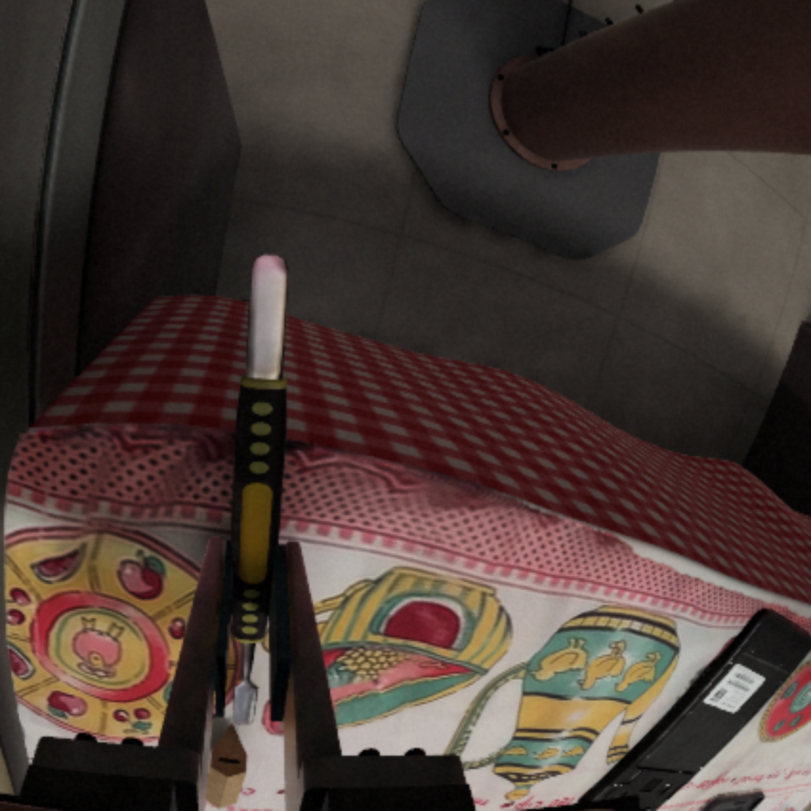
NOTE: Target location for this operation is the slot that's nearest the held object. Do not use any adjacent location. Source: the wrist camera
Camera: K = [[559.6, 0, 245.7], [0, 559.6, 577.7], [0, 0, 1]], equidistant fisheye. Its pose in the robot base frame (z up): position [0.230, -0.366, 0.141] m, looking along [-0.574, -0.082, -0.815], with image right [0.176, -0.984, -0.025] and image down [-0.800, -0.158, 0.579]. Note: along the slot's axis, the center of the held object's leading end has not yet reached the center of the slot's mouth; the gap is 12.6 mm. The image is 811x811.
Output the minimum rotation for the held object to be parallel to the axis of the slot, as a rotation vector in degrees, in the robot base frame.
[0, 5, -8]
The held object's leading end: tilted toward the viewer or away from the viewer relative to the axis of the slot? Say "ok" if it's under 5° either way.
away
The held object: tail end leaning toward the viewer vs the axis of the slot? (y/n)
yes
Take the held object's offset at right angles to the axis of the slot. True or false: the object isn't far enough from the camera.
False
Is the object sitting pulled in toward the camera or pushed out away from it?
Pushed out away from the camera, 8.4 mm.
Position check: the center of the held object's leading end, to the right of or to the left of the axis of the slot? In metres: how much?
right, 0.0016 m
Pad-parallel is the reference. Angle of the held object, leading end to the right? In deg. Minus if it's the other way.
0
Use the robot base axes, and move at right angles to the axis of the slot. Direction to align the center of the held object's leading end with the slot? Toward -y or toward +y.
+y
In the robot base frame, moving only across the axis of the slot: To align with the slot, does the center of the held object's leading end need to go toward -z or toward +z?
+z
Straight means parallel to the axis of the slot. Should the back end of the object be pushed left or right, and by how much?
Right, 7°
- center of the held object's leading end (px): (243, 724)
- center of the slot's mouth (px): (229, 760)
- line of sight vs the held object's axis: 35°
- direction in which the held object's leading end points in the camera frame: [-0.04, 0.76, 0.64]
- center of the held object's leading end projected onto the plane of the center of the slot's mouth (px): (237, 744)
